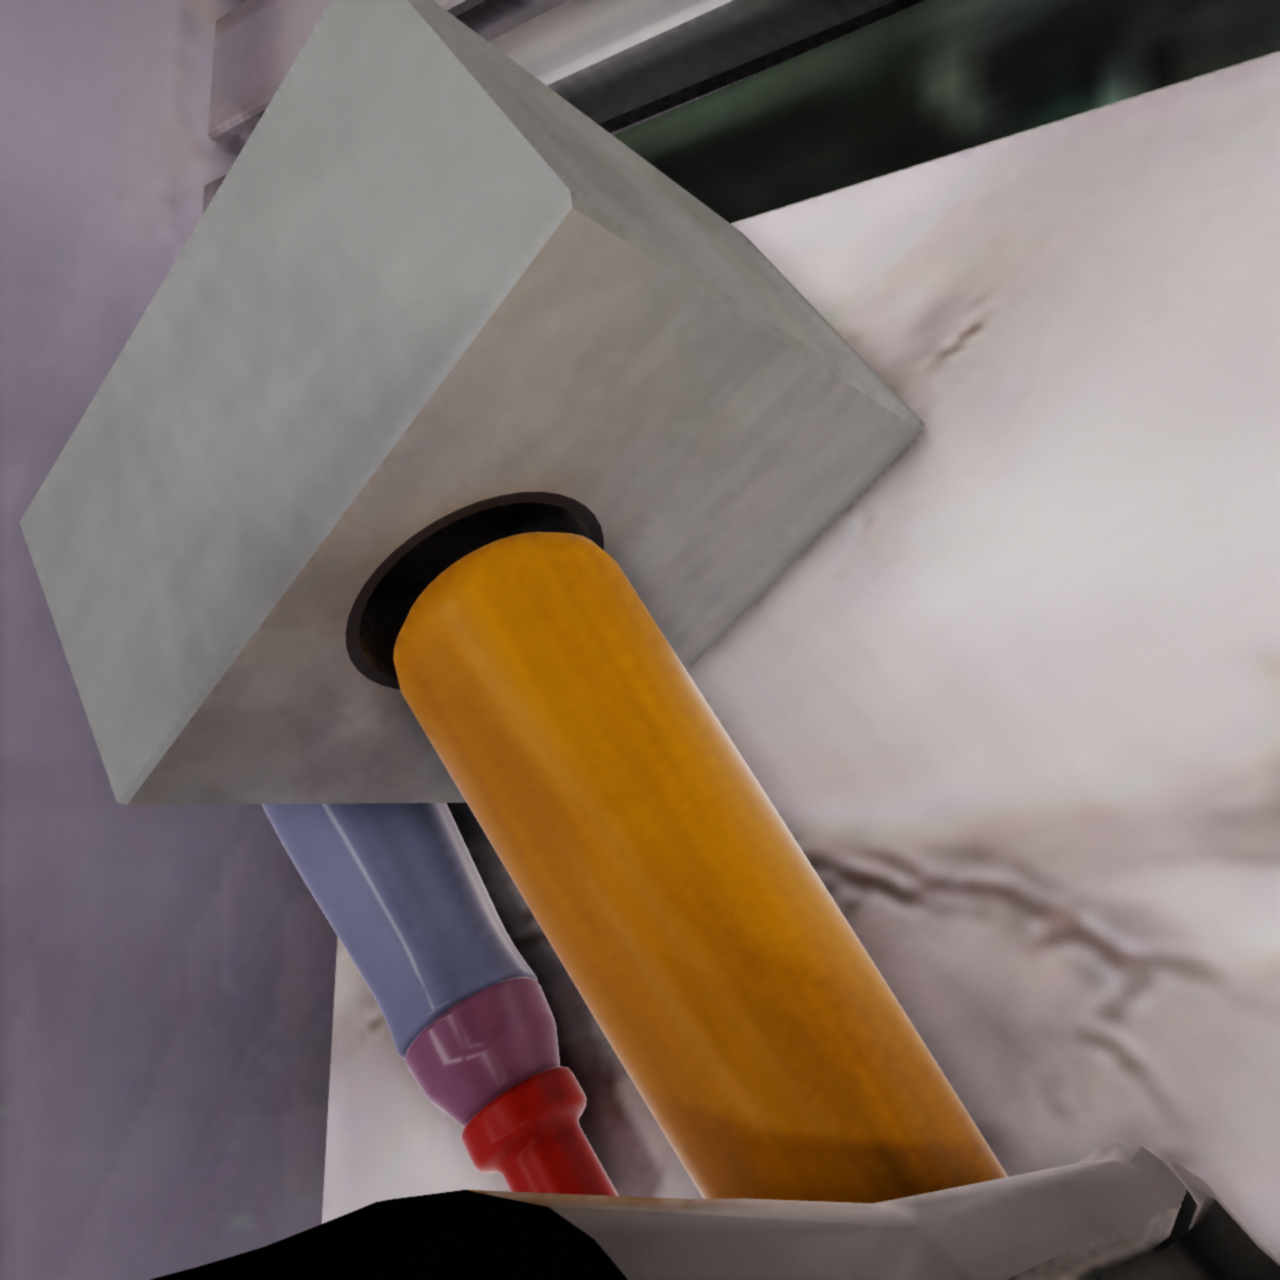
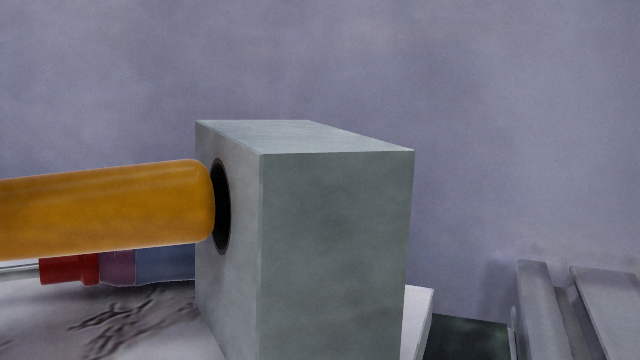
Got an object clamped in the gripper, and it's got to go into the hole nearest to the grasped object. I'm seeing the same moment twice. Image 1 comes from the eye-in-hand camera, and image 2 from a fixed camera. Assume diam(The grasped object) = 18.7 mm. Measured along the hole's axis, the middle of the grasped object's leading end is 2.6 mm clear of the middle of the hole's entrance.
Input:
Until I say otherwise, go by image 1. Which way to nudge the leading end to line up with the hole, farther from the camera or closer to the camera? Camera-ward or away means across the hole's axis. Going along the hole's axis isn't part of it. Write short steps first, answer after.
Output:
Image 1: leading end at [490, 595], hole at [480, 597]
Image 2: leading end at [210, 198], hole at [218, 206]
Let g be the gap along the axis, d the offset away from image 1's camera, and s the offset to the right in image 1
s ≈ 0.7 mm
In image 1 it looks 0.2 mm out along the axis: 0.83 g + 0.56 d = 0.2
In image 2 it looks -1.8 mm across the axis (down is positive): 0.69 d + 0.73 s = -1.8
Solving: g = 2.5 mm, d = -3.3 mm
So: farther

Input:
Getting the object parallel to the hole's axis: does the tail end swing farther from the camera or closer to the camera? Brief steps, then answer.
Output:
If it were straight, the object would be seen about 56° from end-on
It's seen about 60° from end-on
Its tail end leans 60 - 56 = 4° farther from the camera, so its leading end points closer to the camera
So: closer

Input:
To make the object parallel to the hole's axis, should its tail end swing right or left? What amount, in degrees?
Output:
0°
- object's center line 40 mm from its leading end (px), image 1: [786, 1073]
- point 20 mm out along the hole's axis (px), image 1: [600, 796]
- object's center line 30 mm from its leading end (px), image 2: [64, 213]
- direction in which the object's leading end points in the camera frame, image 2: [0.93, -0.09, 0.36]
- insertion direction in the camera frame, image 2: [0.92, -0.04, 0.40]
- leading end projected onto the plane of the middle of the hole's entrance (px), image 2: [221, 198]
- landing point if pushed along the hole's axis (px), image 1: [476, 571]
